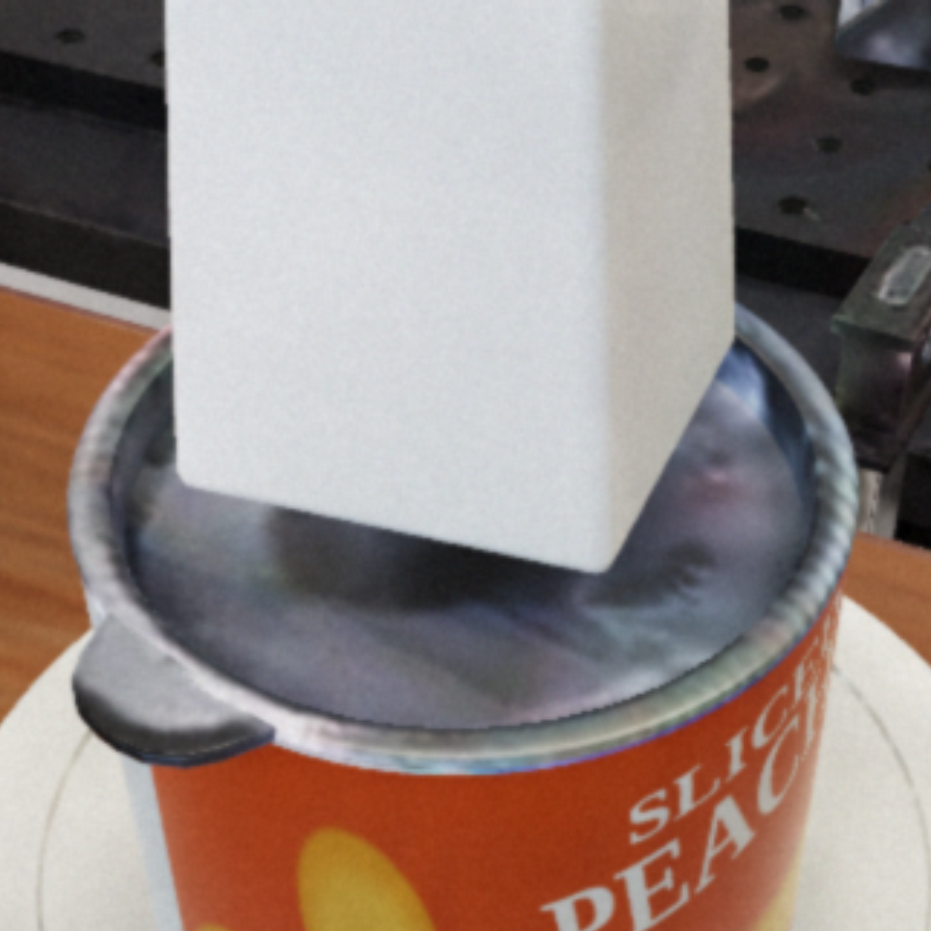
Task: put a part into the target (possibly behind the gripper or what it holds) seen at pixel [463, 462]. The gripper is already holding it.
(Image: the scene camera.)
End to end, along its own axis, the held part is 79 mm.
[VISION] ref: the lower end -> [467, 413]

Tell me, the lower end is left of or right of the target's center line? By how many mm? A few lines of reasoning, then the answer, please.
Lower end at [467, 413], target at [463, 462]
Gap along the axis ≈ 5.0 mm
Pushed straight in, it lands at [468, 460]
Its miss has a component of 5.1 px right
Scale that way ≈ 12.18 px/mm
Offset = 5.1 / 12.18 = 0.4 mm
Final answer: 0.4 mm right

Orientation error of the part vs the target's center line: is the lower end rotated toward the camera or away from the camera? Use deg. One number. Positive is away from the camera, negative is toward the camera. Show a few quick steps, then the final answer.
Lower end at [467, 413]
30 mm back along its center line: [459, 59]
If it were straight, that would be at [459, 84]
The difference has a component of 27.2 px away from the camera
At about 7.68 px/mm, that's 27.2 / 7.68 = 3.5 mm
Its back end leans asin(3.5 / 30) = 7° that way, so its lower end points toward the camera
Final answer: -7

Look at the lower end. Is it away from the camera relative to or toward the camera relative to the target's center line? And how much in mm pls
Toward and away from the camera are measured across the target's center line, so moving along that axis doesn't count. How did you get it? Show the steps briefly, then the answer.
Lower end at [467, 413], target at [463, 462]
Gap along the axis ≈ 5.0 mm
Pushed straight in, it lands at [468, 460]
Its miss has a component of 2.2 px away from the camera
Scale that way ≈ 8.1 px/mm
Offset = 2.2 / 8.1 = 0.3 mm
Final answer: 0.3 mm away
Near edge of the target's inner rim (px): [469, 726]
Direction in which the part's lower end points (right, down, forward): [0.01, 0.76, 0.65]
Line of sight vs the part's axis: 57°
